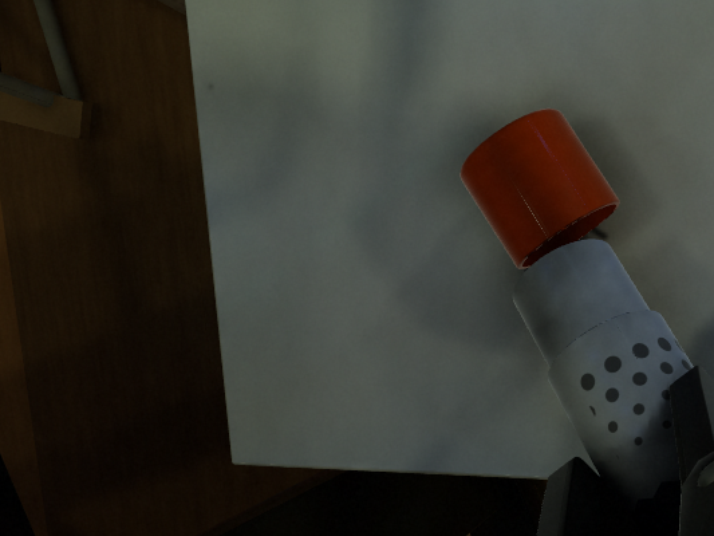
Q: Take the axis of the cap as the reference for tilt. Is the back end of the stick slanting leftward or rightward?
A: It slants leftward.

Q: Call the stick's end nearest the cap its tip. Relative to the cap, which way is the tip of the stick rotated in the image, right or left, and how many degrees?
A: Right, 2 degrees

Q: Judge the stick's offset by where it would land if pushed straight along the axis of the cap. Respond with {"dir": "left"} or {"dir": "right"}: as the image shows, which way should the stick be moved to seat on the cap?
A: {"dir": "right"}

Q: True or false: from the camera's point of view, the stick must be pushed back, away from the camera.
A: True

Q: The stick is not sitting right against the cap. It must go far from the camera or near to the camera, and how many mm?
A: Far from the camera, by 10 mm.

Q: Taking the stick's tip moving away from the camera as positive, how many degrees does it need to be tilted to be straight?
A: -21°
